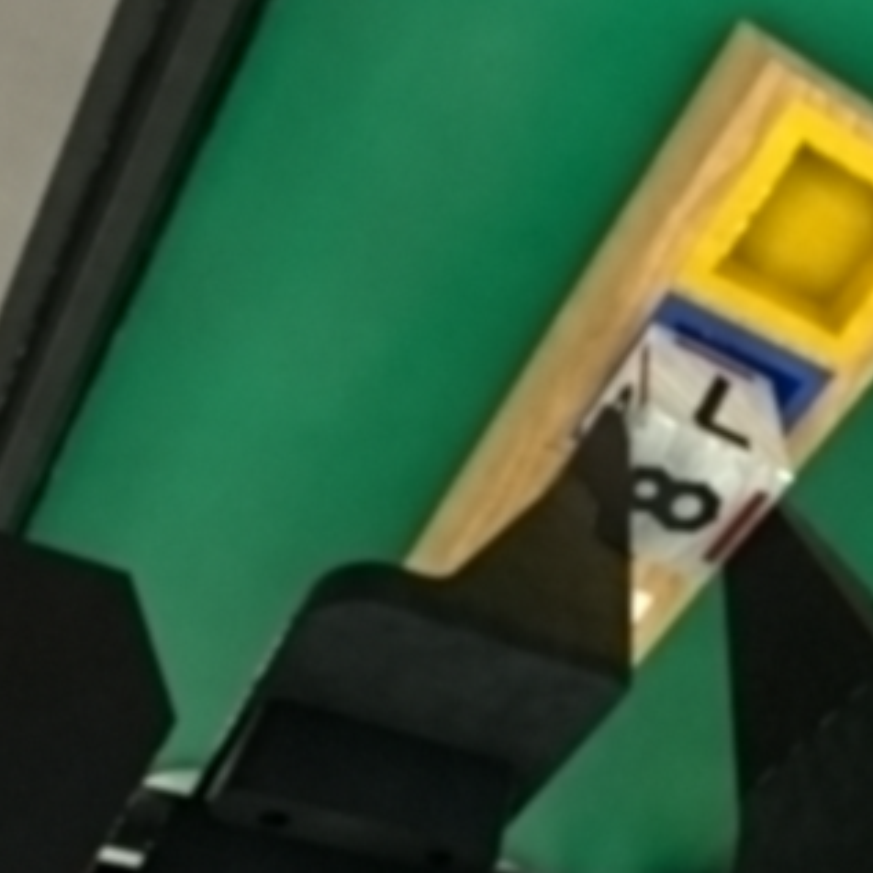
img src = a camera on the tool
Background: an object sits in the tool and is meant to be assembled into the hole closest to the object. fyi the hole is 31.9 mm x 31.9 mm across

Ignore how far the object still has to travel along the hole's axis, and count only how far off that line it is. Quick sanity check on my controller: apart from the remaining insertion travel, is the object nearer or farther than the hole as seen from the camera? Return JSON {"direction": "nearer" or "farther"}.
{"direction": "nearer"}

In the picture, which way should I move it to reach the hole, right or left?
right

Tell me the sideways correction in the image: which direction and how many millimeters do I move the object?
Right, 6 mm
